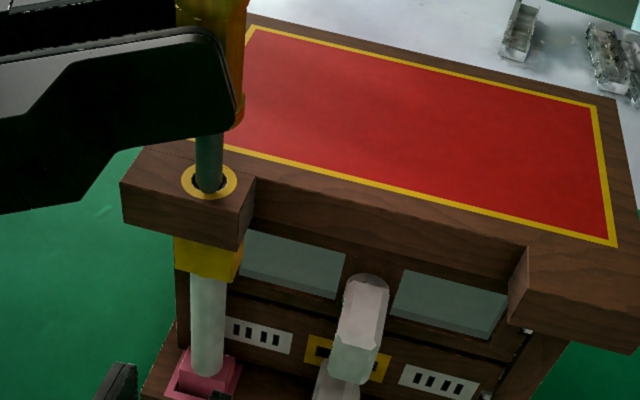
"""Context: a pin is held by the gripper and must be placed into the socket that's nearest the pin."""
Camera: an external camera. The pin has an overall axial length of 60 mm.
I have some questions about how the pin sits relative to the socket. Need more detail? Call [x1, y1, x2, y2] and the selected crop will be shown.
[180, 80, 300, 200]
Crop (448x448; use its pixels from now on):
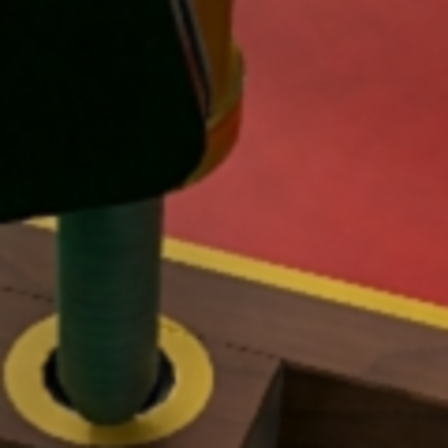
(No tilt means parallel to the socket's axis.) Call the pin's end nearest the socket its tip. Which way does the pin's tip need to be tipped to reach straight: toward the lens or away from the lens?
Toward the lens, by 5°.
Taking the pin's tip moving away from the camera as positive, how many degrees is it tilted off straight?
5°
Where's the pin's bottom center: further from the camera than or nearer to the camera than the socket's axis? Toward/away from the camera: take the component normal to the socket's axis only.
nearer
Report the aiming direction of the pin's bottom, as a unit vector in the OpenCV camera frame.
[-0.14, 0.64, 0.76]
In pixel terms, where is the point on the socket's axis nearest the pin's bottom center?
(109, 362)
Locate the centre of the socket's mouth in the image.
(109, 374)
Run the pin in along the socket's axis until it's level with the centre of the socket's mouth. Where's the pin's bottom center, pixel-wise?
(107, 415)
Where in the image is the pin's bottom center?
(107, 404)
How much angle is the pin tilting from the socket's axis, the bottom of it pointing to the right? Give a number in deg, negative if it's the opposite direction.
0
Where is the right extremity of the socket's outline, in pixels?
(167, 375)
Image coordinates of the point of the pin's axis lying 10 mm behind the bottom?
(109, 292)
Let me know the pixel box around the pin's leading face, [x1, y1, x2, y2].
[66, 373, 148, 434]
